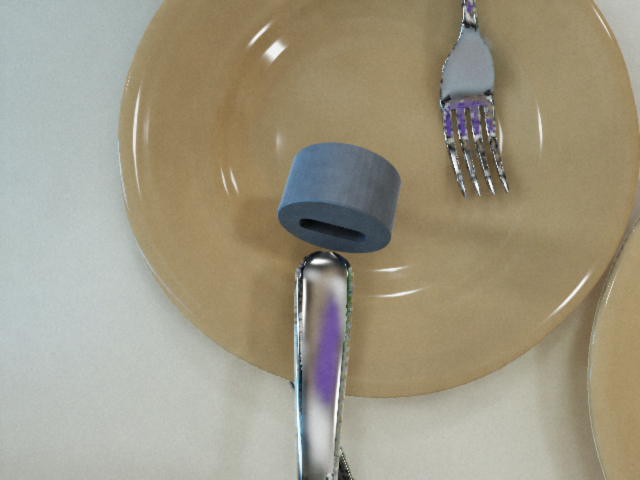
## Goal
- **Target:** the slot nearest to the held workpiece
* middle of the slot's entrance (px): (332, 230)
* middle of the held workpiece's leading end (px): (325, 252)
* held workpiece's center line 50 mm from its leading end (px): (319, 416)
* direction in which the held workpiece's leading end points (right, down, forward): [0.04, -0.95, 0.31]
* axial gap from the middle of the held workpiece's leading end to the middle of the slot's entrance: 6 mm
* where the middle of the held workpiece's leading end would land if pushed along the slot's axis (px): (329, 236)

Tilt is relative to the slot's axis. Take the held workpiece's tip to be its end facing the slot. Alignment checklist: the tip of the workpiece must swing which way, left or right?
right

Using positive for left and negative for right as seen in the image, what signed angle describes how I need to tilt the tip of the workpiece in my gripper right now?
-11°

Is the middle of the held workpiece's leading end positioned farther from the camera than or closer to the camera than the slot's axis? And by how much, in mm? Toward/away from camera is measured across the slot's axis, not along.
farther, 6 mm

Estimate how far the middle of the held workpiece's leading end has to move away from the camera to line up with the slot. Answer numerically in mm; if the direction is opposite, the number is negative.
-6

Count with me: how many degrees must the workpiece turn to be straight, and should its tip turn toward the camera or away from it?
3 degrees, away from the camera.

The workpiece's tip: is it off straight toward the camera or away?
Toward, by 3°.
